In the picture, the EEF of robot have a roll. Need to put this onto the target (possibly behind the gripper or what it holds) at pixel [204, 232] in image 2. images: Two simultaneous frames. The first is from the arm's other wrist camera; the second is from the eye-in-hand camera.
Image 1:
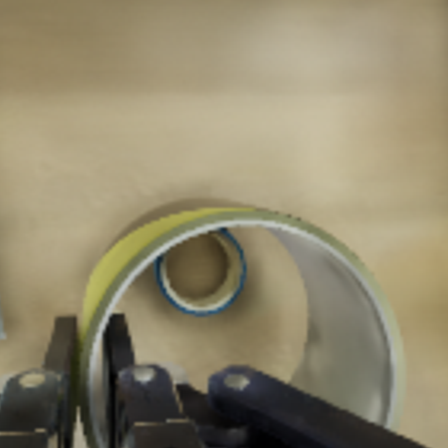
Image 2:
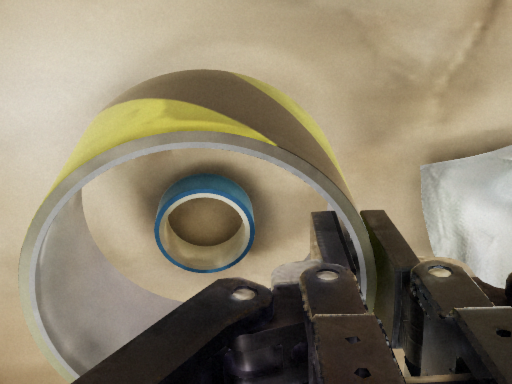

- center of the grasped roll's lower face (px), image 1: [203, 317]
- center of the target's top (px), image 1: [201, 269]
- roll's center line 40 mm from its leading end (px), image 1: [234, 360]
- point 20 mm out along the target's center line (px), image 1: [213, 277]
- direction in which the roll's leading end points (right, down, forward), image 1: [-0.10, 0.06, 0.99]
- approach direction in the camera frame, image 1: [-0.10, 0.12, 0.99]
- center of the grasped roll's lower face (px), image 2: [206, 202]
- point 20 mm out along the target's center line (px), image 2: [203, 267]
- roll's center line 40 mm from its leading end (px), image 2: [202, 270]
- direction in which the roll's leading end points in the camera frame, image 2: [-0.05, -0.43, 0.90]
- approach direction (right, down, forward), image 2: [-0.05, -0.48, 0.88]
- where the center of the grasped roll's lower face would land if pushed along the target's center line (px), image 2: [206, 191]
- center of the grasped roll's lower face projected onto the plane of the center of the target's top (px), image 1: [199, 312]
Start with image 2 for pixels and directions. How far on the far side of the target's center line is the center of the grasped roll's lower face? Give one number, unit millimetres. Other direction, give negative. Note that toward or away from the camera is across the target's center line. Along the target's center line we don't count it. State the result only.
-16.0
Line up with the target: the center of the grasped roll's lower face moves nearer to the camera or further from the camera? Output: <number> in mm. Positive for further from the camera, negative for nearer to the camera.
+16.0
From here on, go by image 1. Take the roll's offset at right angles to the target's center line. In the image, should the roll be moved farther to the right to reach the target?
Yes
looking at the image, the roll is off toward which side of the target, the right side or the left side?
the left side
